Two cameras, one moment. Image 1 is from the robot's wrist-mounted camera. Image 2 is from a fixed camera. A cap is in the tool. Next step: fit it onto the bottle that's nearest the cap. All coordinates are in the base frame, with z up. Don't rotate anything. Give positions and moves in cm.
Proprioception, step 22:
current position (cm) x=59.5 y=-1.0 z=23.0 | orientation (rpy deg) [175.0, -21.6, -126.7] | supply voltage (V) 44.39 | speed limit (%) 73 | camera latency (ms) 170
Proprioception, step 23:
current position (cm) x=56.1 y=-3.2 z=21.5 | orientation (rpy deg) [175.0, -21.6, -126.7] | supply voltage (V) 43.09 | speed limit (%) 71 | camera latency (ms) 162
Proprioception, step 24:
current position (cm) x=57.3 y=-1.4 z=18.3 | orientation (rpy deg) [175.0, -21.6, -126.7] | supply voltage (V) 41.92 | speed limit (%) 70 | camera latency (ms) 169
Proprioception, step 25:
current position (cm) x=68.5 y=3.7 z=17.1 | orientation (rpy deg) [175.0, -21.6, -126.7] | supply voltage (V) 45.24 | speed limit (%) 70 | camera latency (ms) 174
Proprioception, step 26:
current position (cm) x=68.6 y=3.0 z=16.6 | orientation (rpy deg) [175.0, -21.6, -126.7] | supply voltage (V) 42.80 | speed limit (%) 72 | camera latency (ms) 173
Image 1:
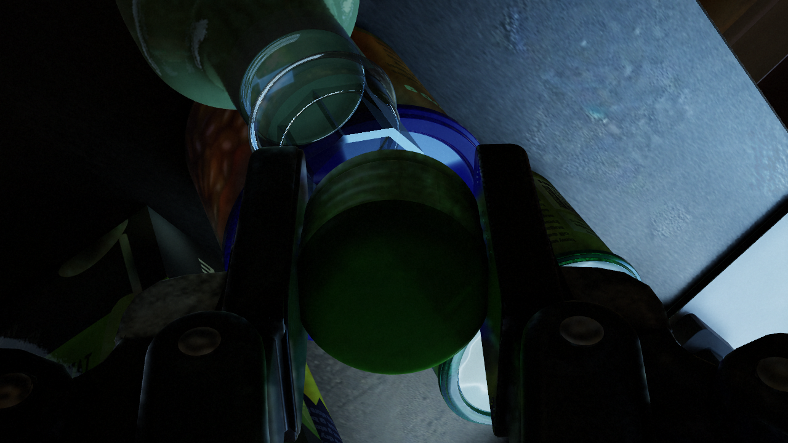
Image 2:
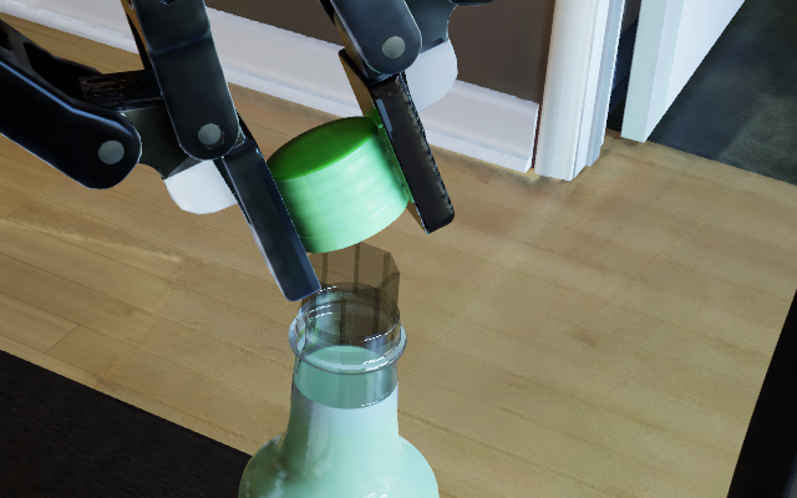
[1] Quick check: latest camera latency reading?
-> 173 ms

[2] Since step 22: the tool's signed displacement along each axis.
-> x=9.1 y=4.0 z=-6.4

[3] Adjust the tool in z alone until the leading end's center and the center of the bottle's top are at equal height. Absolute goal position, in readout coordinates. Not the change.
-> x=68.6 y=3.0 z=15.4

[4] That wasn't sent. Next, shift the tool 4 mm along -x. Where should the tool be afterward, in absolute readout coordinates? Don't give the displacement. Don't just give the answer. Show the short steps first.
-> Now at x=68.6 y=3.0 z=16.6
Move by x=-0.4 y=0.0 z=0.0
x: 68.6 - 0.4 = 68.2
y: 3.0 + 0.0 = 3.0
z: 16.6 + 0.0 = 16.6
Final answer: x=68.2 y=3.0 z=16.6
